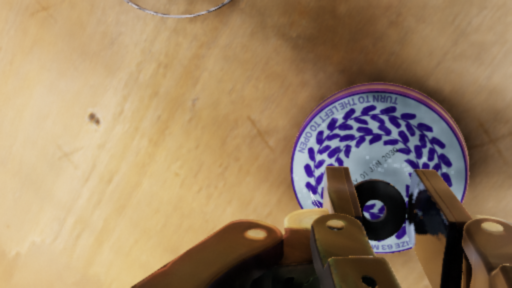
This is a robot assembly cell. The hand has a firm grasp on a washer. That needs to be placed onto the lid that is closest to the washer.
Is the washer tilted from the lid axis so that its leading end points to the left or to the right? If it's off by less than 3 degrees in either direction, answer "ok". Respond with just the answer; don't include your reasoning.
Left
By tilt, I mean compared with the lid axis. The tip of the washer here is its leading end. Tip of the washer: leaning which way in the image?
Left
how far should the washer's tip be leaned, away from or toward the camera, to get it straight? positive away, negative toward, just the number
-7°
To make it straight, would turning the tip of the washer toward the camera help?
Yes
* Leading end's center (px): (373, 208)
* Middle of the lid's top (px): (375, 173)
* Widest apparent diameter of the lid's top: 139 px
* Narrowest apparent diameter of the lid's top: 128 px
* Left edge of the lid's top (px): (307, 165)
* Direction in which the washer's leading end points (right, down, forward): [0.05, -0.17, 0.98]
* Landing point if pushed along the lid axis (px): (377, 172)
